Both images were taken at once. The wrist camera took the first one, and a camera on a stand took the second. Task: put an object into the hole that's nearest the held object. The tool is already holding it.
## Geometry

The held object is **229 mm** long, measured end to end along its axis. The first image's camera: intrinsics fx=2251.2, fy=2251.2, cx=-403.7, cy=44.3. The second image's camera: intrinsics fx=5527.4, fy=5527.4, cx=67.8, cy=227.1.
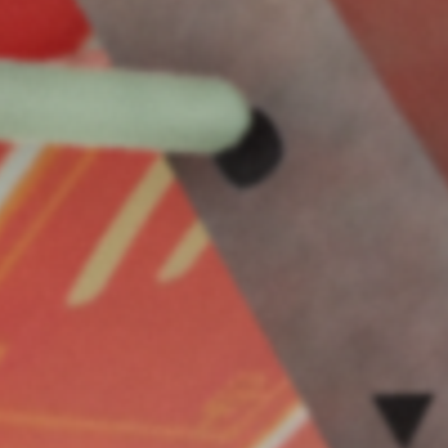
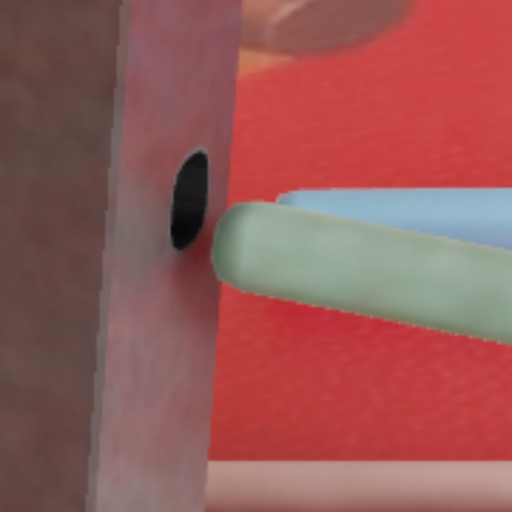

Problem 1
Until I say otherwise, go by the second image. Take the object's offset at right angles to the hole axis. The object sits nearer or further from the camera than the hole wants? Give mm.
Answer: Nearer, 0.9 mm.

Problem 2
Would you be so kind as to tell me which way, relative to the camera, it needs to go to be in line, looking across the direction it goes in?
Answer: Away from the camera

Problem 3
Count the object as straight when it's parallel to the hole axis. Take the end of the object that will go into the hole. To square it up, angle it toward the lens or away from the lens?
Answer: Away from the lens

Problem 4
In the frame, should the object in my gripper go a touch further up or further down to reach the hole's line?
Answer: up
